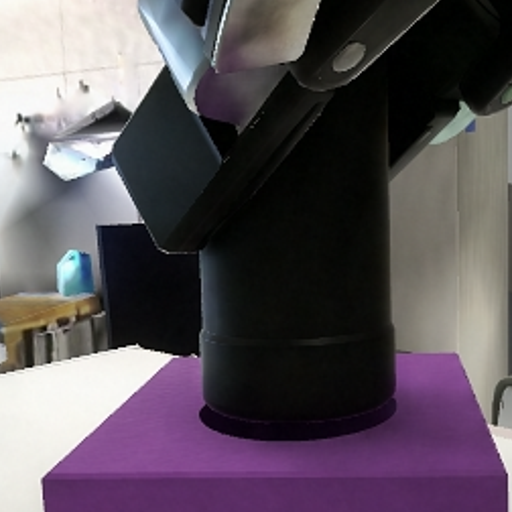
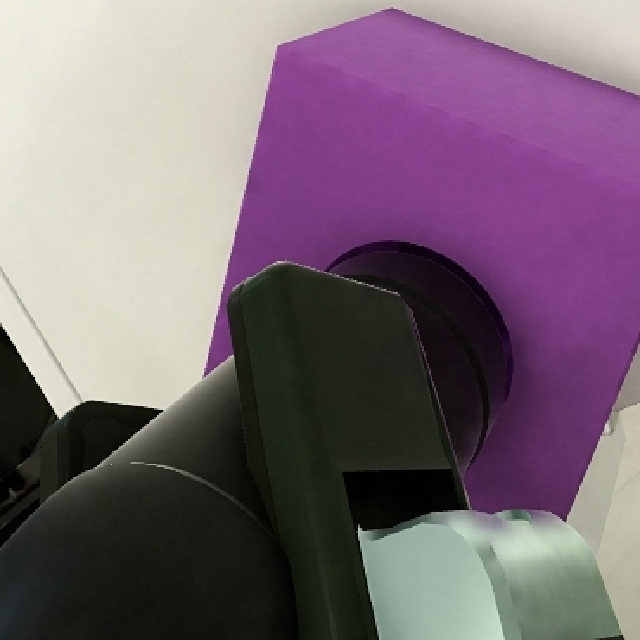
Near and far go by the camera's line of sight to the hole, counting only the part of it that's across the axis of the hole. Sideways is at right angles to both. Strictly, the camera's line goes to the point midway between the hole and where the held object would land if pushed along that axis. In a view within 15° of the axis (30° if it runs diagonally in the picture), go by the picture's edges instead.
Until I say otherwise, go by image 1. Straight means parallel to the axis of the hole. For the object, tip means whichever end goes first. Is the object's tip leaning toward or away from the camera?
It's leaning toward the camera.

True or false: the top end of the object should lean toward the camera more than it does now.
True
